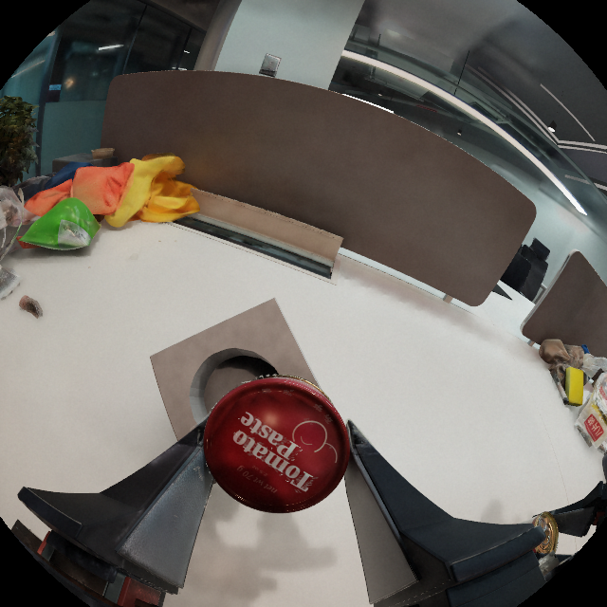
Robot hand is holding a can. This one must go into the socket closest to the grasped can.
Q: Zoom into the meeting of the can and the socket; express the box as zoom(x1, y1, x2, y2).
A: zoom(80, 267, 420, 607)
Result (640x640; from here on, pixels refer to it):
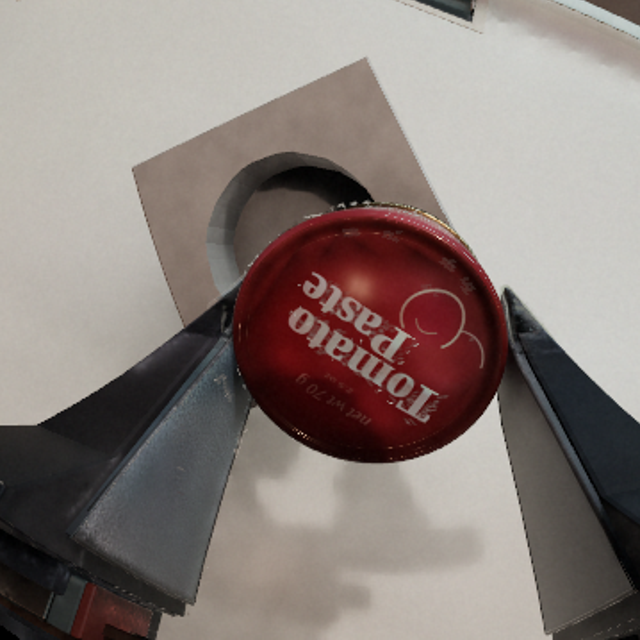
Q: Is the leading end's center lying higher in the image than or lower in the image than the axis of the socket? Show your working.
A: Leading end at (382, 305), socket at (293, 245)
Gap along the axis ≈ 14.5 mm
Pushed straight in, it lands at (386, 299)
Its miss has a component of 50.4 px toward the bottom of the picture
Scale that way ≈ 3.37 px/mm
Offset = 50.4 / 3.37 = 15.0 mm
Final answer: Lower
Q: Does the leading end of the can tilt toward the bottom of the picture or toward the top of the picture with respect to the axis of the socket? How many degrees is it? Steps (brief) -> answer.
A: Leading end at (382, 305)
30 mm back along its center line: (369, 336)
If it were straight, that would be at (369, 320)
The difference has a component of 15.7 px toward the bottom of the picture
At about 4.82 px/mm, that's 15.7 / 4.82 = 3.3 mm
Its back end leans asin(3.3 / 30) = 6° that way, so its leading end points toward the top of the picture
Final answer: Up, 6 degrees
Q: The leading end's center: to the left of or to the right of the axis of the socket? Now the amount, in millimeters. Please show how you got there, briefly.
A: Leading end at (382, 305), socket at (293, 245)
Gap along the axis ≈ 14.5 mm
Pushed straight in, it lands at (386, 299)
Its miss has a component of 93.9 px right
Scale that way ≈ 3.4 px/mm
Offset = 93.9 / 3.4 = 27.6 mm
Final answer: Right, 27.6 mm
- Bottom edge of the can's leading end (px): (383, 399)
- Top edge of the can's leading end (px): (382, 202)
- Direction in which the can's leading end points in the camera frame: [0.00, 0.27, 0.96]
